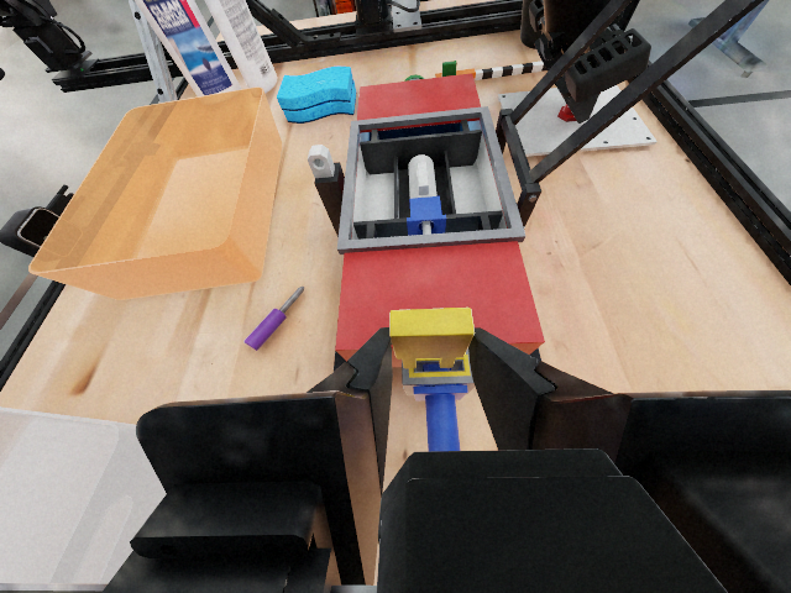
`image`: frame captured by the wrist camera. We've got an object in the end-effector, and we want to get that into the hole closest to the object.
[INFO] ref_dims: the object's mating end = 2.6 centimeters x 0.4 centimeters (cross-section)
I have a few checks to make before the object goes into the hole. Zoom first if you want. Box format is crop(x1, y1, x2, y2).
crop(360, 290, 490, 420)
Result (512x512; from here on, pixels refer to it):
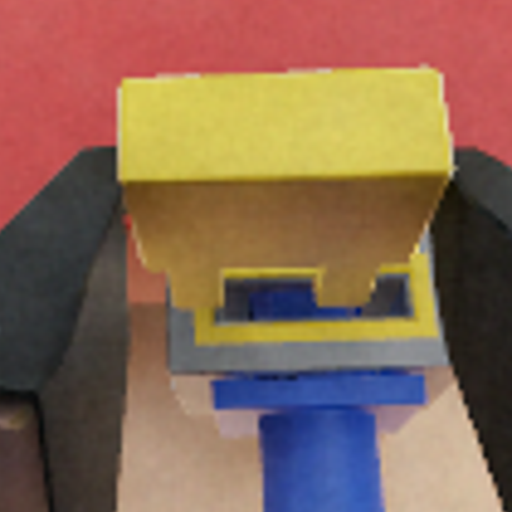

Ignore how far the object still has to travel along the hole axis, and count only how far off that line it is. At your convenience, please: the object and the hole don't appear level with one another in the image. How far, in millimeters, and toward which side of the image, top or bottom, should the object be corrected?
Toward the top, 1.3 mm

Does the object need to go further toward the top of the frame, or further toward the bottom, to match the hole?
Further toward the top

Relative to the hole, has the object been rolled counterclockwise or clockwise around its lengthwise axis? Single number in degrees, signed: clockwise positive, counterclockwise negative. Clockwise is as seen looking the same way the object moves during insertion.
0

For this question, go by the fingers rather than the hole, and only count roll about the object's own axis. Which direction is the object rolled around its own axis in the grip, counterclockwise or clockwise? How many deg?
Clockwise, 1°

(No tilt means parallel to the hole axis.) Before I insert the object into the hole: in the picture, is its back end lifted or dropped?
Lifted

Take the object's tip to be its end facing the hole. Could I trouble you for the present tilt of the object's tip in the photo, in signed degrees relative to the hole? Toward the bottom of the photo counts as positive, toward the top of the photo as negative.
+2°

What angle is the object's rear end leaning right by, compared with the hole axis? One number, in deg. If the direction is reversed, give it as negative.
1

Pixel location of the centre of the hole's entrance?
[311, 298]

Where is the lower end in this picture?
[268, 300]

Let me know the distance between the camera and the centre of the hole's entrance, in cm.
16.2 cm

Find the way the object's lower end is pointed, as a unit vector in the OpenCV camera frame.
[0.08, 0.49, 0.87]

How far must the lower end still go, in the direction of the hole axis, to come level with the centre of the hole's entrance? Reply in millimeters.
Hard to tell when looking along the axis: probably 0 to 7 mm. A look from the side would settle it.

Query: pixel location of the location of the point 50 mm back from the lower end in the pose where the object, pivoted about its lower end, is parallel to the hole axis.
[272, 184]

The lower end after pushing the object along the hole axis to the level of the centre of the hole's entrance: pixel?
[268, 308]

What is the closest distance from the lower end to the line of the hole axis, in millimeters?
6.4 mm
